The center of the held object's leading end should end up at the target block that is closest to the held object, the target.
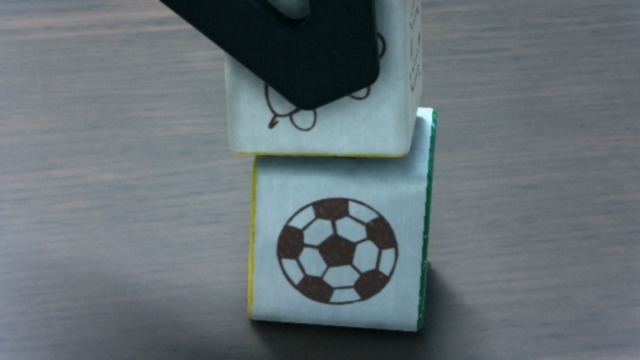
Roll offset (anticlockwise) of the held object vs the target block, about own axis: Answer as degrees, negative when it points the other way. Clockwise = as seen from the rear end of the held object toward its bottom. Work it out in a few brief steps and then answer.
Across its bottom, its midline runs from [241, 120] to [416, 123]
Matched to the target block, that would run from [240, 122] to [416, 121]
So it's rolled about 3° clockwise
Answer: -3
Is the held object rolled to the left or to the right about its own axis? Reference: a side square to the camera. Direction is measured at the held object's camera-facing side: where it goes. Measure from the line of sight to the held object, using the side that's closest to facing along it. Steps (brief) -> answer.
Across its bottom, its midline runs from [241, 120] to [416, 123]
Square to the camera, that would run from [240, 125] to [416, 118]
So it's rolled about 8° to the left
Answer: Left
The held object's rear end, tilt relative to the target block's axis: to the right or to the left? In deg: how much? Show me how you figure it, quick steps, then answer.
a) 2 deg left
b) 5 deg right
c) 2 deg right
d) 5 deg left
Bottom at [328, 122]
10 mm back along its center line: [326, 68]
If it were straight, that would be at [331, 68]
The difference has a component of 4.5 px to the left
At about 5.84 px/mm, that's 4.5 / 5.84 = 0.8 mm
Its rear end leans asin(0.8 / 10) = 5° that way, so its bottom points to the right
Answer: d
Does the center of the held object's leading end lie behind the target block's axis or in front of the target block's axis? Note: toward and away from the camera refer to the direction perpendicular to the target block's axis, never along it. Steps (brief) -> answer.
Bottom at [328, 122], target block at [347, 134]
Gap along the axis ≈ 2.8 mm
Pushed straight on, it lands at [327, 136]
Its miss has a component of 3.8 px toward the viewer
Scale that way ≈ 2.38 px/mm
Offset = 3.8 / 2.38 = 1.6 mm
Answer: In front
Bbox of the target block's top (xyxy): [251, 94, 438, 177]
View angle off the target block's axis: 66 deg
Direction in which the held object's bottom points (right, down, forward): [0.04, 0.91, 0.42]
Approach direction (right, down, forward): [-0.04, 0.90, 0.43]
